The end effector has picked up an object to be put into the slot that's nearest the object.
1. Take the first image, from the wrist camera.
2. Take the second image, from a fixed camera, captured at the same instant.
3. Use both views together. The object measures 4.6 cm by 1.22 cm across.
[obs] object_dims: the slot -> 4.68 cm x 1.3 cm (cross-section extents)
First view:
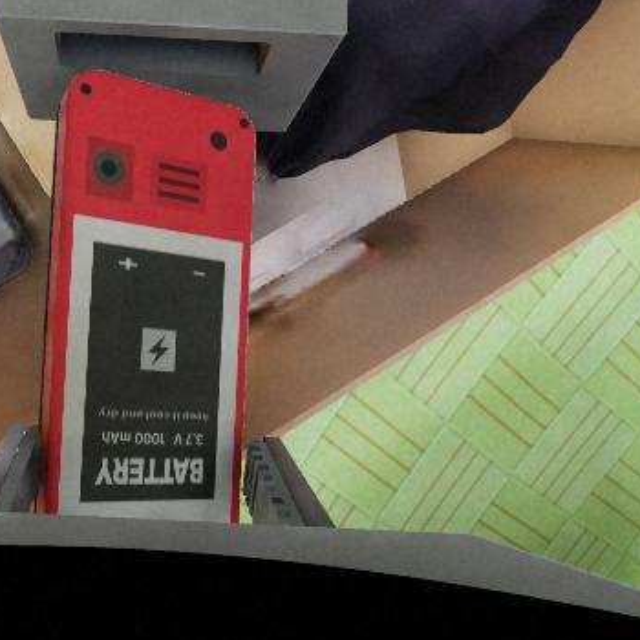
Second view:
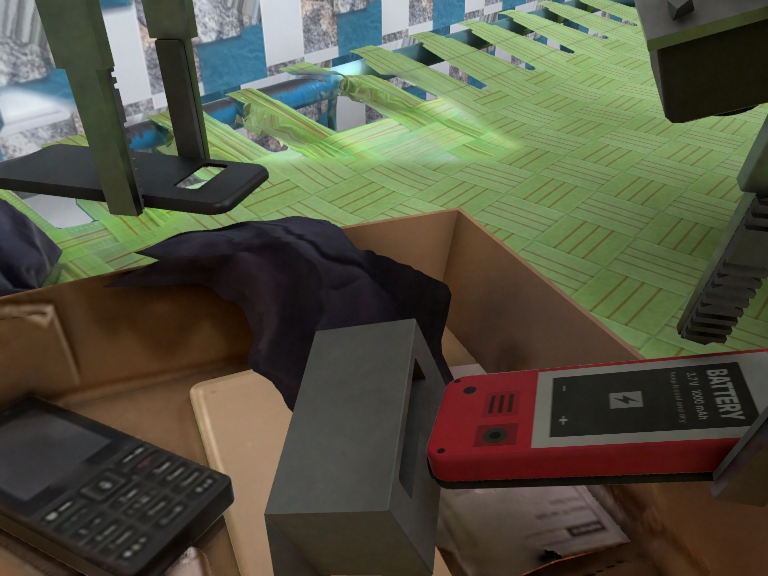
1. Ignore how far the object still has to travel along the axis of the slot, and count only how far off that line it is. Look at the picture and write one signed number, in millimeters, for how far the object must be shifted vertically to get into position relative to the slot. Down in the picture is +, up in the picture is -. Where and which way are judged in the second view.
-2 mm
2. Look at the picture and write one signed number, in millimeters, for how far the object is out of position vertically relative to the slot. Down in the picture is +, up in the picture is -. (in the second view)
+2 mm
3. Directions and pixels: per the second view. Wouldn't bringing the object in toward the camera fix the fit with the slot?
Yes
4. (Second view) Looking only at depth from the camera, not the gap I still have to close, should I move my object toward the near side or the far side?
Toward the near side.
